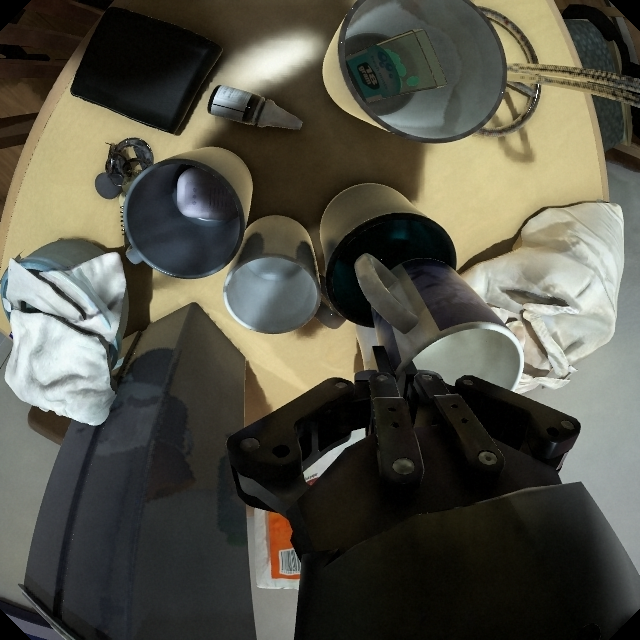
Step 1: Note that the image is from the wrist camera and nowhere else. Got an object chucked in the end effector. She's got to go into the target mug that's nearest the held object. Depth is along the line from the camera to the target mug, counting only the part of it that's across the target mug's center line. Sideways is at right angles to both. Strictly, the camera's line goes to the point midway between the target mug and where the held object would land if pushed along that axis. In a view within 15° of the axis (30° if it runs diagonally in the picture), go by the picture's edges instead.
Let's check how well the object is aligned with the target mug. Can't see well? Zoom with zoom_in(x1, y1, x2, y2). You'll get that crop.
zoom_in(280, 190, 550, 460)
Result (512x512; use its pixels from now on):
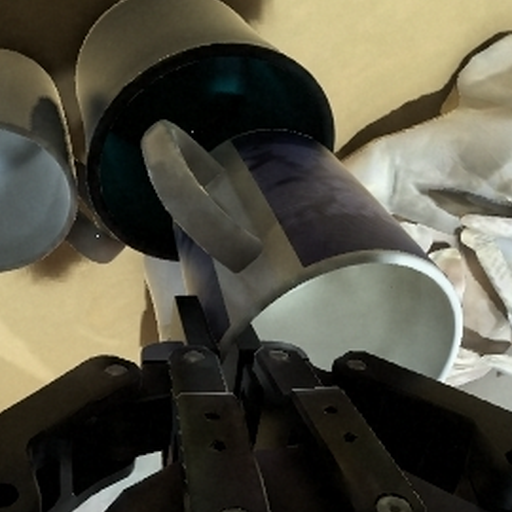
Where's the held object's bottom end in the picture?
[263, 216]
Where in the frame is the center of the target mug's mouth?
[218, 168]
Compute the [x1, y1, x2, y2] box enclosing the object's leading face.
[173, 128, 348, 292]
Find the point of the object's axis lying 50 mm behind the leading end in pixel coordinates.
[300, 285]
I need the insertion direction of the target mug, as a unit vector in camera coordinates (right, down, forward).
[-0.09, -0.66, 0.75]
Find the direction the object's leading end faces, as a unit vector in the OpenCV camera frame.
[0.03, -0.51, 0.86]
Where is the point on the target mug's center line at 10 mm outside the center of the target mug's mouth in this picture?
[225, 183]
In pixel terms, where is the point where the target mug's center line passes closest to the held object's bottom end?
[226, 183]
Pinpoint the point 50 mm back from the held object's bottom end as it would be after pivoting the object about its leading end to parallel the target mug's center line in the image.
[309, 306]
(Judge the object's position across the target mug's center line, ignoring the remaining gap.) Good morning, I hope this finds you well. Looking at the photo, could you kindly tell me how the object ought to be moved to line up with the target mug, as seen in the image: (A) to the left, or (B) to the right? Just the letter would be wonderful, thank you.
A
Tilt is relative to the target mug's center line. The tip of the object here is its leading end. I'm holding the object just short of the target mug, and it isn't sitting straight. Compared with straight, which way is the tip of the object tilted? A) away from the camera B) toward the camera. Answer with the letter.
A
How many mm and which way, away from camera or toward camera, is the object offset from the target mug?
25 mm away from the camera.
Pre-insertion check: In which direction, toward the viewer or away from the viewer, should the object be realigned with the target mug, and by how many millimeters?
Toward the viewer, 25 mm
